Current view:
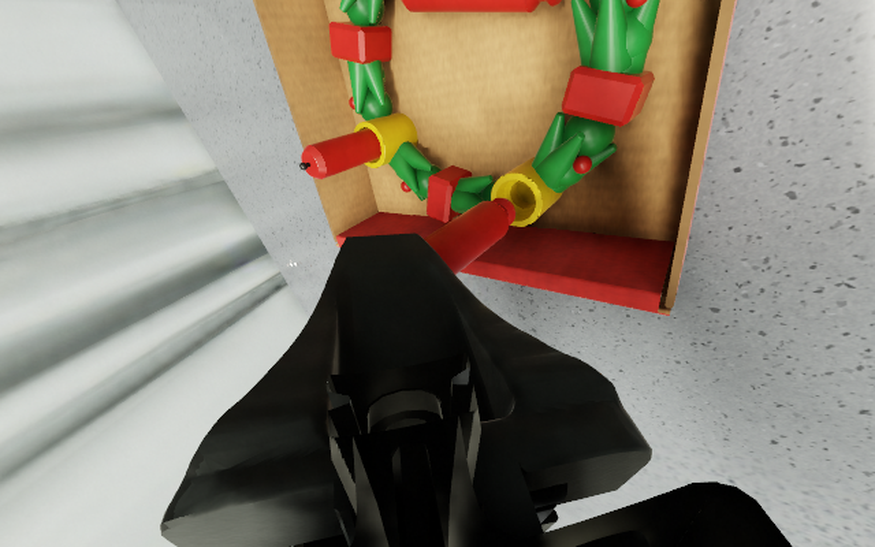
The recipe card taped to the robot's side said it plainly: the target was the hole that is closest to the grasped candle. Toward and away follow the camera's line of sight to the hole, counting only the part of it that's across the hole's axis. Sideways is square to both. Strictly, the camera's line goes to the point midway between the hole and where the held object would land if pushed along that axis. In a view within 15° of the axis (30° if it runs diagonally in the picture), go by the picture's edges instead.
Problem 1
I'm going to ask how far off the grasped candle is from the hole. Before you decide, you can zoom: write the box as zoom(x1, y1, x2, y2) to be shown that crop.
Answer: zoom(390, 130, 540, 280)
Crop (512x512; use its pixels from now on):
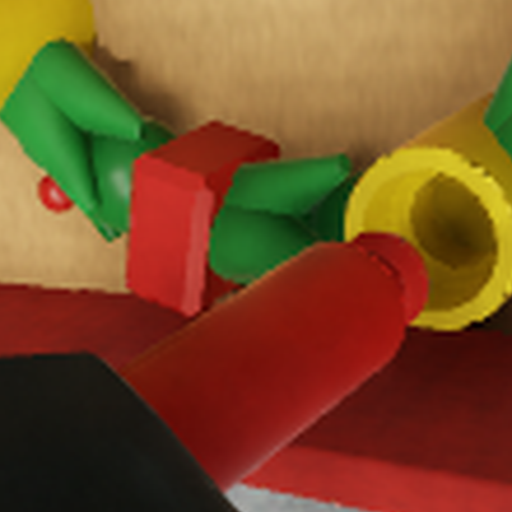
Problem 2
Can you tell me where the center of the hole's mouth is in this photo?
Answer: [427, 242]
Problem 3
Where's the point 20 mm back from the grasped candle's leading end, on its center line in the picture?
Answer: [295, 342]
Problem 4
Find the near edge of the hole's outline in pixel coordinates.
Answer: [481, 200]
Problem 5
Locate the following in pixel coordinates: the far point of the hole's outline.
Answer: [378, 280]
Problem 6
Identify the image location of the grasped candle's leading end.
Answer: [389, 275]
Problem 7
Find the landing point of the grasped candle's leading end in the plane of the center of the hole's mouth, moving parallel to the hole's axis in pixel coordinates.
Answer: [431, 242]
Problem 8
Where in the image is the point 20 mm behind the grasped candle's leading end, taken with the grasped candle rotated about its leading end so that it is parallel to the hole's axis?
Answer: [304, 340]
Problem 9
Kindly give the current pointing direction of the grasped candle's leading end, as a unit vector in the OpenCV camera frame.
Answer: [0.63, -0.48, 0.61]
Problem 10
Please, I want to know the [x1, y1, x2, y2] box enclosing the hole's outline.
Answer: [362, 170, 497, 310]
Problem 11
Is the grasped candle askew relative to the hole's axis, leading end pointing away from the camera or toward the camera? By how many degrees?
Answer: 3° toward
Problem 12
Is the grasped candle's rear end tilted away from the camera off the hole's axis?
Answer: Yes
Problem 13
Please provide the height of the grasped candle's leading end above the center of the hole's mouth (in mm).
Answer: 12
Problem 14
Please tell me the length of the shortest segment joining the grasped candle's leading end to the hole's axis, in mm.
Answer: 1
